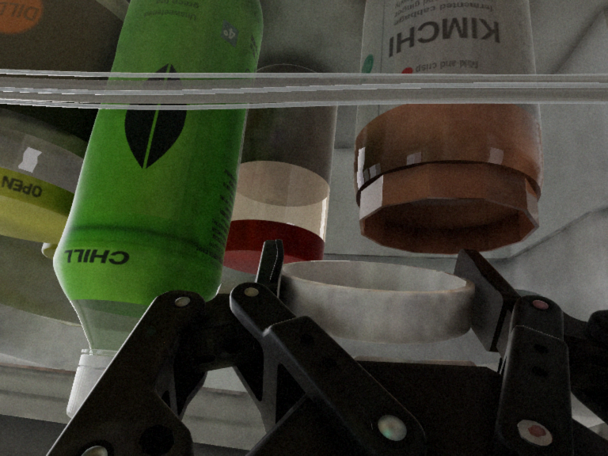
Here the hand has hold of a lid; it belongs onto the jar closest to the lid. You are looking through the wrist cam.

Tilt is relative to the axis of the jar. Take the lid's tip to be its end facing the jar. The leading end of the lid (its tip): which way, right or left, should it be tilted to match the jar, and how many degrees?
Left, 2.4°
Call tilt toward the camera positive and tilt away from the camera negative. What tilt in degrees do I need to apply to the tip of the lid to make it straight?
-21.6°
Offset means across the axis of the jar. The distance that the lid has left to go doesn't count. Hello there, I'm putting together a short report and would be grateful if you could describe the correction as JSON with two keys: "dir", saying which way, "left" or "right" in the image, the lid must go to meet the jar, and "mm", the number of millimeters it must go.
{"dir": "right", "mm": 26.6}
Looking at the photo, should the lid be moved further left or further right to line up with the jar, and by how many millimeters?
Further right, 26.6 mm
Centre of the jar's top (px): (442, 230)
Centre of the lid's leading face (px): (371, 273)
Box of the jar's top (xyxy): [358, 196, 539, 254]
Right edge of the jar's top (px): (535, 232)
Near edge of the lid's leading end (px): (358, 289)
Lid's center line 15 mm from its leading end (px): (368, 311)
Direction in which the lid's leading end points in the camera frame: [0.05, -1.00, -0.04]
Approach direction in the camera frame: [0.10, -0.94, 0.33]
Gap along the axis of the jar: 20.0 mm
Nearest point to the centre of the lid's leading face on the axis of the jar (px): (442, 280)
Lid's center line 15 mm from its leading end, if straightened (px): (369, 312)
